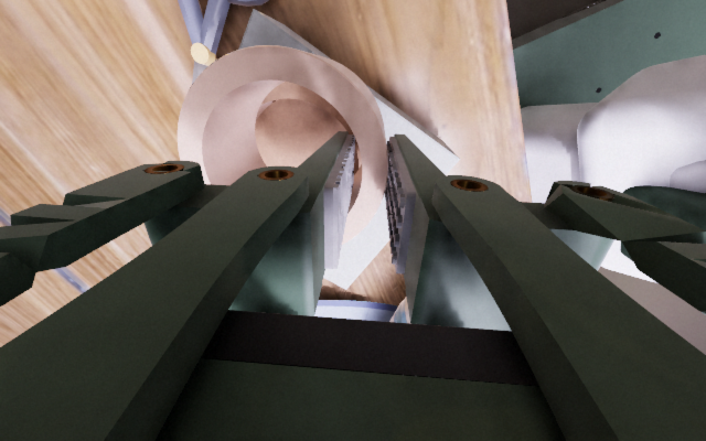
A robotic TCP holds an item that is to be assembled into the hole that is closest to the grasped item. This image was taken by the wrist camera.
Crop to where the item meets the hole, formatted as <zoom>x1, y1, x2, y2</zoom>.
<zoom>160, 0, 480, 320</zoom>
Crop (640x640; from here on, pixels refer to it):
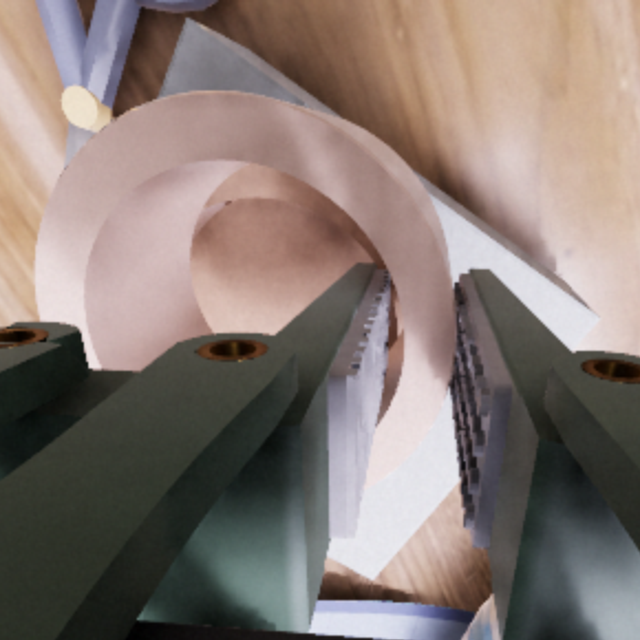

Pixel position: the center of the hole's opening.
x=271, y=336

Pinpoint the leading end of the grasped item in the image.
x=301, y=281

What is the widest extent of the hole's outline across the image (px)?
267

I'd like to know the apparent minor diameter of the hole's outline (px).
235

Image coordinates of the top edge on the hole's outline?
x=256, y=197

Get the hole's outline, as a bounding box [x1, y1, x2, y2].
[144, 197, 398, 448]

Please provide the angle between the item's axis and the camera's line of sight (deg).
18

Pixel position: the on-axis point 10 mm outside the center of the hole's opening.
x=262, y=346

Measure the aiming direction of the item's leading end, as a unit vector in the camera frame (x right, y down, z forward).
[0.08, -0.48, 0.88]

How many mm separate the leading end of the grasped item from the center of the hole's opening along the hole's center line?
20 mm

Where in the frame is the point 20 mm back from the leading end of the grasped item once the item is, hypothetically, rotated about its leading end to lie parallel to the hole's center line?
x=283, y=300

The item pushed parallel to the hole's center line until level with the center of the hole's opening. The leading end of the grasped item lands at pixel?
x=315, y=267

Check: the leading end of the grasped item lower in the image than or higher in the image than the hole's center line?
higher

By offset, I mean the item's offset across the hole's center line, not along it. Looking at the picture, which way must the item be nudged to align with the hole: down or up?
Down

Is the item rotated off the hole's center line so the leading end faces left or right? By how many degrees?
0°
